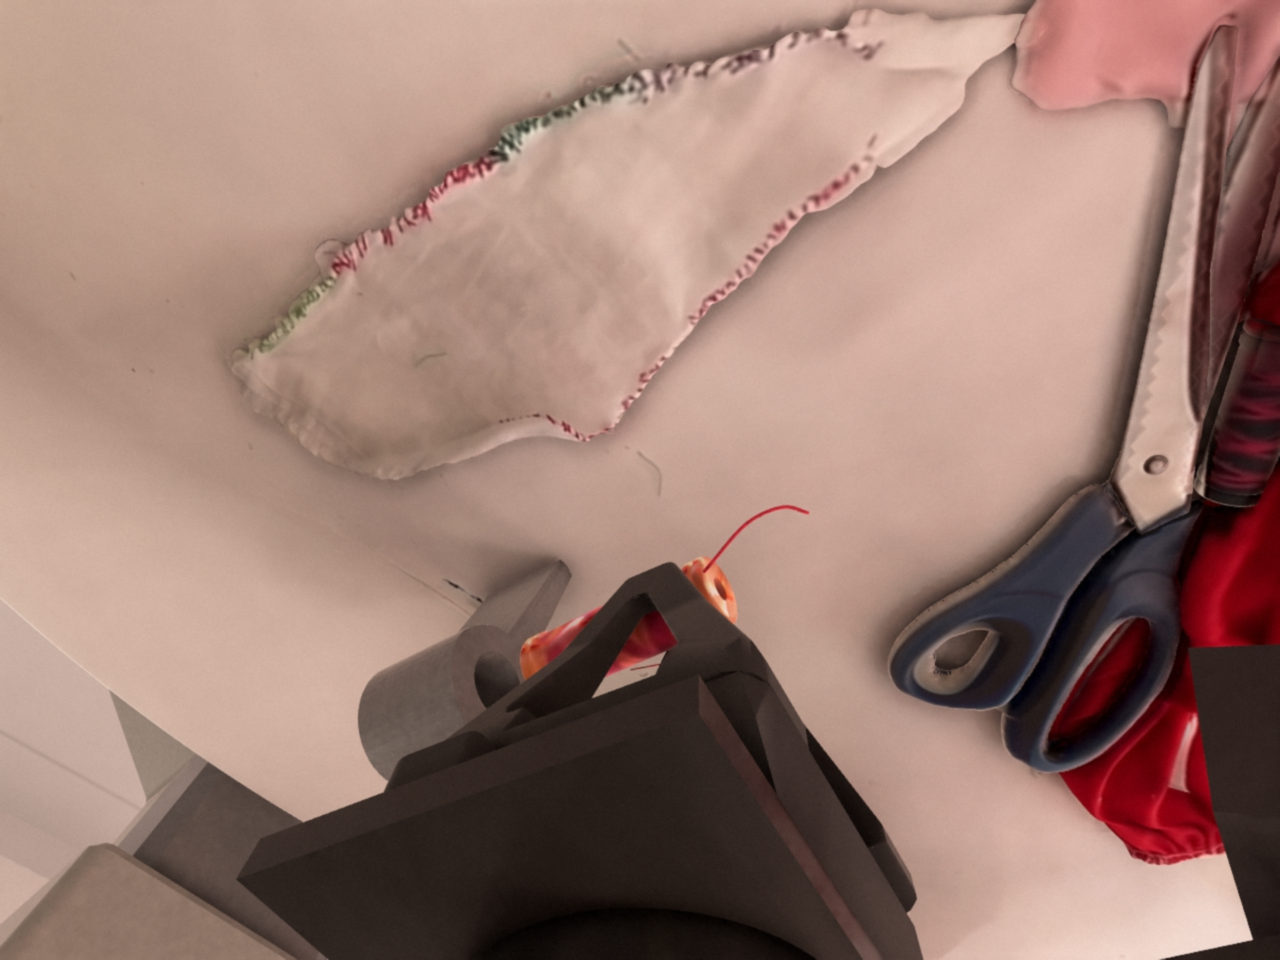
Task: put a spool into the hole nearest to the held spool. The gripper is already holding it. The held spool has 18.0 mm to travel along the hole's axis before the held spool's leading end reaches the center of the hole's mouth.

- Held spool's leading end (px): (539,670)
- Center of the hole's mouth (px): (499,685)
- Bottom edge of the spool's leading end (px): (552,702)
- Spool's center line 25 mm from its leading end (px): (611,638)
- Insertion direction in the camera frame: [-0.82, 0.43, 0.36]
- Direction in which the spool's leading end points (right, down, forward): [-0.82, 0.44, 0.36]
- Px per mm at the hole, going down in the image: 3.4
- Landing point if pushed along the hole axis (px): (492,691)
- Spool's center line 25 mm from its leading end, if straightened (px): (611,639)
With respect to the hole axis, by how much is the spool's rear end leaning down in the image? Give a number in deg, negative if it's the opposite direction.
-1
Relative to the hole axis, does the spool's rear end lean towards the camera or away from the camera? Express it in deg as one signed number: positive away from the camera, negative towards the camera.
0
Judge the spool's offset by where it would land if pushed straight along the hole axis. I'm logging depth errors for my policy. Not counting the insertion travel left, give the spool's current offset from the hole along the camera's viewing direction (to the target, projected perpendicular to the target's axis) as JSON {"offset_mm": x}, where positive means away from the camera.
{"offset_mm": -4}
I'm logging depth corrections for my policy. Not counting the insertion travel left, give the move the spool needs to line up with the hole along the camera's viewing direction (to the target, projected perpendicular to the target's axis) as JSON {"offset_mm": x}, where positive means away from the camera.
{"offset_mm": 4}
